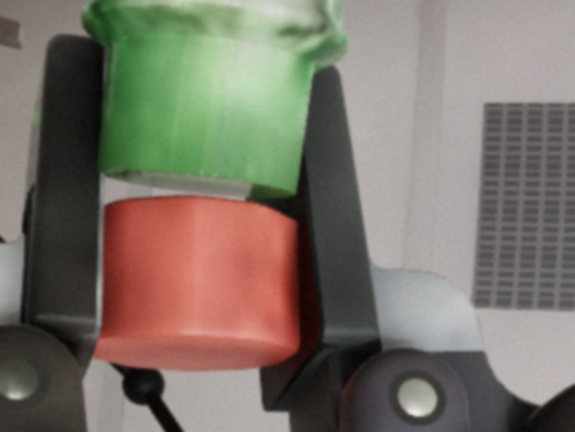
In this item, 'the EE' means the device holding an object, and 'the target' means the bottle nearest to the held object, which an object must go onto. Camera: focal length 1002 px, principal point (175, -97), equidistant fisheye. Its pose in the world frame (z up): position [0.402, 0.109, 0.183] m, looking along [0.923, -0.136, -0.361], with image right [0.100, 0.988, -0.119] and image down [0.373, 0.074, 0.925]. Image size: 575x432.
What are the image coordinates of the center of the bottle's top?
(196, 185)

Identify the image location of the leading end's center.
(189, 227)

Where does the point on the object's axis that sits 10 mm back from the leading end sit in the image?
(186, 316)

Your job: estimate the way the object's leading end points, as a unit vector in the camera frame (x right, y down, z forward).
[0.03, -0.82, 0.58]

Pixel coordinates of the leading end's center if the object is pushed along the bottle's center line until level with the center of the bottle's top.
(193, 192)

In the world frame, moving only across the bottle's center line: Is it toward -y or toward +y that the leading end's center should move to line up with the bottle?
+y

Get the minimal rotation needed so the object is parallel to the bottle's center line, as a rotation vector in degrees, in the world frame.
[6, 13, 0]

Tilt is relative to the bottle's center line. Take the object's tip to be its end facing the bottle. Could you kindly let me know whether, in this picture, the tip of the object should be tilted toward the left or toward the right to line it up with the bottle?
The tip should be tilted toward the right.

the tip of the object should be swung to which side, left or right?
right

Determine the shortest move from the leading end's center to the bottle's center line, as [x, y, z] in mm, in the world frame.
[-8.8, 1.0, 0.0]

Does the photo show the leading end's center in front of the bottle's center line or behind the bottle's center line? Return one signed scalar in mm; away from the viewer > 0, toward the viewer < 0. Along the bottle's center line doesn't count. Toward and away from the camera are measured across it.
+9

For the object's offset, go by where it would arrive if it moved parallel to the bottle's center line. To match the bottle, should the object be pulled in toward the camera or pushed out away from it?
Pulled in

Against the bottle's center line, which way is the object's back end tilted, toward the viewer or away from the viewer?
Toward

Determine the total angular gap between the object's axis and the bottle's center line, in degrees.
15°
